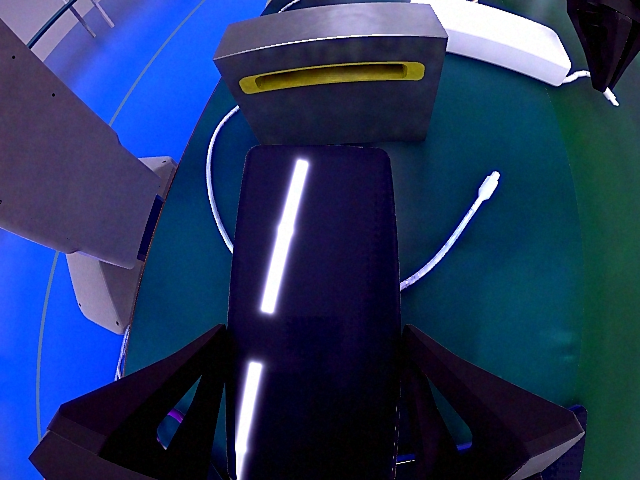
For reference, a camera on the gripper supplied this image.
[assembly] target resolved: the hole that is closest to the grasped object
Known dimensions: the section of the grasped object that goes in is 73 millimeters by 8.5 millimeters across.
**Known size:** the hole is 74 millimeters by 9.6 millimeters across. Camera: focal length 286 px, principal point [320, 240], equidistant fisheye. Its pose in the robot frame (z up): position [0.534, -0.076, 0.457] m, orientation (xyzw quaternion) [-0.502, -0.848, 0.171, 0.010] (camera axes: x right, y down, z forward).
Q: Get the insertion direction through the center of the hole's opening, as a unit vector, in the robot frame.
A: [-0.87, -0.48, 0.00]

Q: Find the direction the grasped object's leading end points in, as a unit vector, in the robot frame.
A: [-0.87, -0.49, 0.00]

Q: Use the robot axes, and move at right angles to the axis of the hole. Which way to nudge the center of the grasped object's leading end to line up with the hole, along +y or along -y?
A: +y

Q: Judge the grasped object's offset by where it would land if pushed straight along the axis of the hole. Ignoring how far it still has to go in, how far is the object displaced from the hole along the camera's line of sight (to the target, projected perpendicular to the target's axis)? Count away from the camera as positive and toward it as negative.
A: +29.1 mm

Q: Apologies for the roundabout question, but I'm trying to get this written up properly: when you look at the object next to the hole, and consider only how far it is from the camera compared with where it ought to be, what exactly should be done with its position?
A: Move it closer to the camera

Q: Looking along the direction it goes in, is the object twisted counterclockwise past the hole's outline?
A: No.

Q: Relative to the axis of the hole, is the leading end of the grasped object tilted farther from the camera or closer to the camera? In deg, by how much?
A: 0°

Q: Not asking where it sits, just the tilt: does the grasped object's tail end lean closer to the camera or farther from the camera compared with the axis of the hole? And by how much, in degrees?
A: 0°

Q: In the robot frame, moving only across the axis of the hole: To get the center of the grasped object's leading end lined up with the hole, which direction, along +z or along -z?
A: +z

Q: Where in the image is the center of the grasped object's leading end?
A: [318, 147]

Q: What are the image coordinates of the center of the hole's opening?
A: [329, 74]

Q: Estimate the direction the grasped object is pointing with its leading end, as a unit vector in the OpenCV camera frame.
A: [0.02, -0.95, 0.30]

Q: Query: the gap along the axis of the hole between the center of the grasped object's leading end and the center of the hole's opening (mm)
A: 24.2

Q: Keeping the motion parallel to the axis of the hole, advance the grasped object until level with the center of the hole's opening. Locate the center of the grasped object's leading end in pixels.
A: [319, 113]

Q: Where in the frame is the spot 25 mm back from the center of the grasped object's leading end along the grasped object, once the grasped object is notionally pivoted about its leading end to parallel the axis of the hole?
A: [317, 190]
